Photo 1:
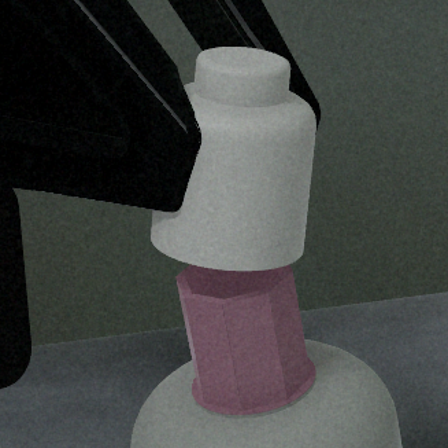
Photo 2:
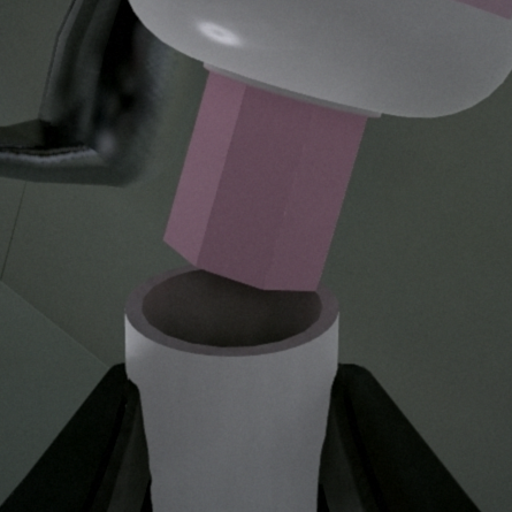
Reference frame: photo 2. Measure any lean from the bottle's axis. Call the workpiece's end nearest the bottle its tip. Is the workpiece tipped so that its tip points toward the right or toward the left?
Its tip points toward the left.

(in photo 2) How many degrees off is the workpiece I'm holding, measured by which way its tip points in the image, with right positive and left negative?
-14°

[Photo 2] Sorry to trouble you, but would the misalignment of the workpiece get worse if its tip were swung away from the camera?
No
